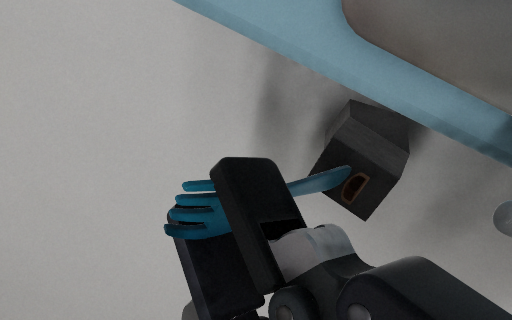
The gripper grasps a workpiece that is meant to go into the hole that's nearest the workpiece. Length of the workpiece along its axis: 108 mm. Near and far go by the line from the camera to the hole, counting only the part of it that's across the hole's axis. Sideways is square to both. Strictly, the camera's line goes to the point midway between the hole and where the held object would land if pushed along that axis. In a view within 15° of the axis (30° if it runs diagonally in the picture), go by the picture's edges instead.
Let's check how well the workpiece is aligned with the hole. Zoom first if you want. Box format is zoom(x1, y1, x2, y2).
zoom(270, 90, 430, 250)
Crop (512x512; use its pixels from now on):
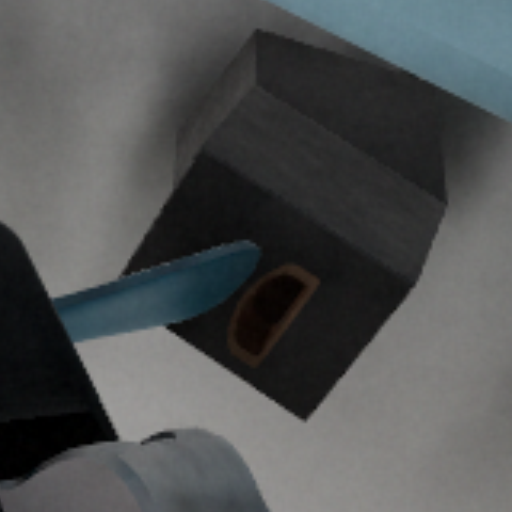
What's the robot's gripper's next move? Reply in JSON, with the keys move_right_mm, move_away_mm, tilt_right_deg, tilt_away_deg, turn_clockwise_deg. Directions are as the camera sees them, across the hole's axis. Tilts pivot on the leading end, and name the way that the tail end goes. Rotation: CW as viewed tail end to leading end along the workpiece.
{"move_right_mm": 5.8, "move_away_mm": 6.4, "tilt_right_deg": 17, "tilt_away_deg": 10, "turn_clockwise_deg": 0}
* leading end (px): (246, 267)
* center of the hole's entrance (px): (265, 311)
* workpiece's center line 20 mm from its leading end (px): (182, 282)
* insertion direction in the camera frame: [0.45, -0.39, 0.81]
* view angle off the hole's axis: 31°
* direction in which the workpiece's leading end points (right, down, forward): [0.61, -0.08, 0.79]
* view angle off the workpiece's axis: 26°
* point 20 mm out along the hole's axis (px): (228, 373)
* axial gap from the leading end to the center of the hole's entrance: 2.6 mm
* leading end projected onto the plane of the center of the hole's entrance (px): (250, 260)
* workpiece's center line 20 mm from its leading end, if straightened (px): (207, 327)
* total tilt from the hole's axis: 20°
